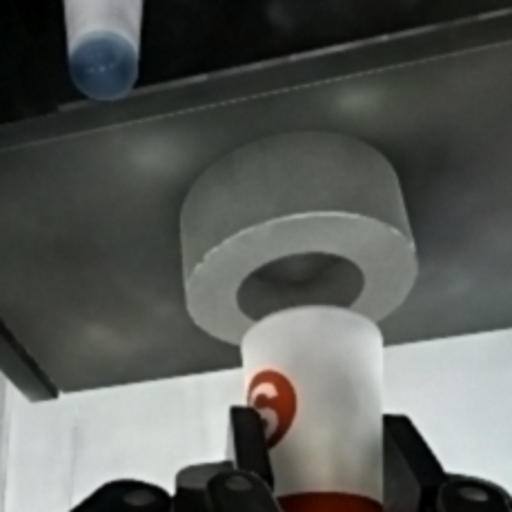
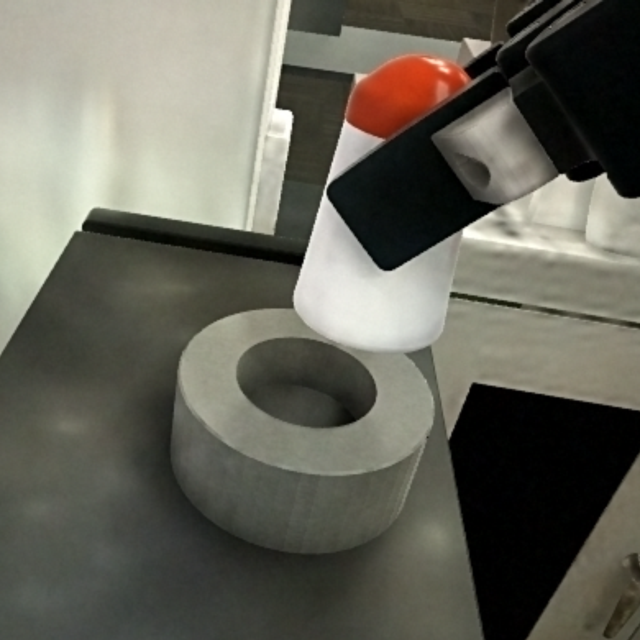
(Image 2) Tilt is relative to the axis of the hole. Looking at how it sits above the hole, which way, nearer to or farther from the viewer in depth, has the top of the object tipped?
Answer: Away from the viewer
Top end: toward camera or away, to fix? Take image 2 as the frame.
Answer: toward
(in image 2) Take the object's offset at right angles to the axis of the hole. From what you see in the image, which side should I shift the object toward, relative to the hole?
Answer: The left
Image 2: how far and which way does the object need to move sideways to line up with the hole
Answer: 10 mm left
